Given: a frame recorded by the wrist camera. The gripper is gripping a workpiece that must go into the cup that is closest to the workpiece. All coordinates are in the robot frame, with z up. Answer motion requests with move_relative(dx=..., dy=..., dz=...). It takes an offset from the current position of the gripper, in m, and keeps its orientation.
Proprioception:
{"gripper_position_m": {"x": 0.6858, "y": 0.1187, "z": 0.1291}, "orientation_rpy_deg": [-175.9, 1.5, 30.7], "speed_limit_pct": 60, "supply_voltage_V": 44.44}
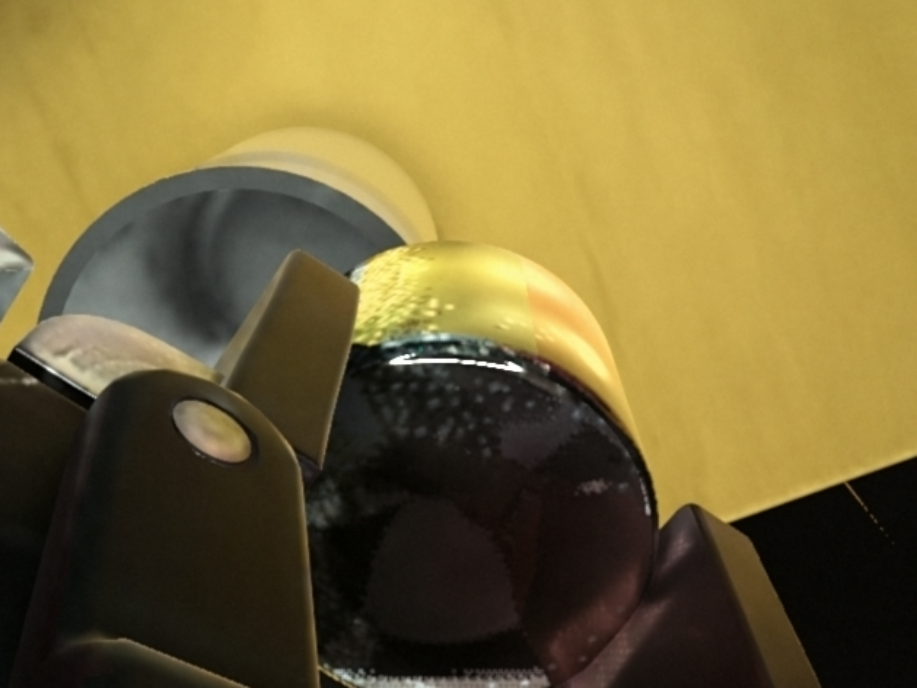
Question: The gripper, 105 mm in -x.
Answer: move_relative(dx=-0.1050, dy=0.0000, dz=0.0000)
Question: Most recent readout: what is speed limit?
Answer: 60%
